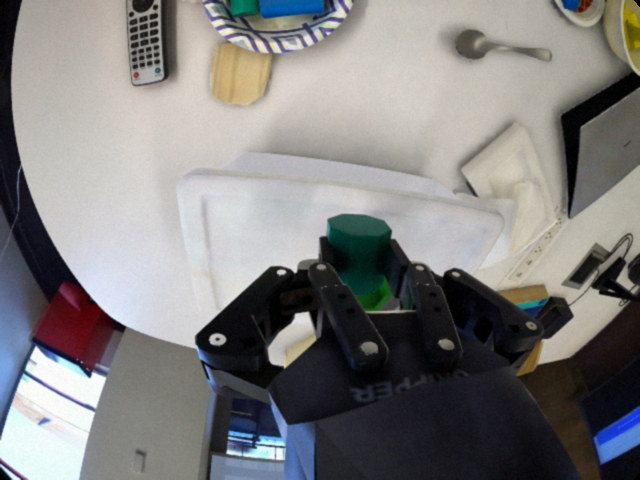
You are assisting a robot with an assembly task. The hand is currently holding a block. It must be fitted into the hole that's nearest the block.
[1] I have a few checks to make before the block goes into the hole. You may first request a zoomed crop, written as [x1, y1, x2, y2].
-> [270, 210, 420, 360]
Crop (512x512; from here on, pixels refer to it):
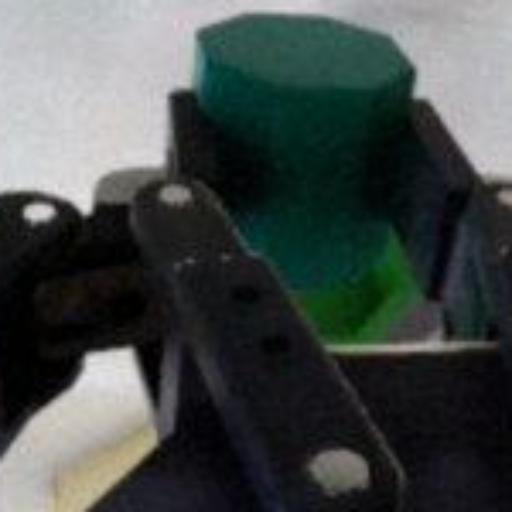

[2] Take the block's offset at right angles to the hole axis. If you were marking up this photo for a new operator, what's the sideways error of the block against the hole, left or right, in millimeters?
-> Left, 4 mm

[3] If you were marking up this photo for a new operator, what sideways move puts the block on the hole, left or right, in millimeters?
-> Right, 4 mm

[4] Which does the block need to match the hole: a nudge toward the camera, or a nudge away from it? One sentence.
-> It needs a nudge away from the camera.

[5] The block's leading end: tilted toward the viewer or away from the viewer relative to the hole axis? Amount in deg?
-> toward, 15°

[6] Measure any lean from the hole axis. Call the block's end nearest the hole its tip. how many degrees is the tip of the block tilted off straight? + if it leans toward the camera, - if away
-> +15°

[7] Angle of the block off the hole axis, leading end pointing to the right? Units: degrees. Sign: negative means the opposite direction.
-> -2
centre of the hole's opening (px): [298, 264]
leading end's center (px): [283, 237]
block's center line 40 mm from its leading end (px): [305, 45]
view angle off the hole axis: 41°
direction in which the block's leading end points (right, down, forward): [-0.05, 0.91, 0.41]
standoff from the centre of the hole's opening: 15 mm
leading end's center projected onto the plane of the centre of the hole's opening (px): [279, 284]
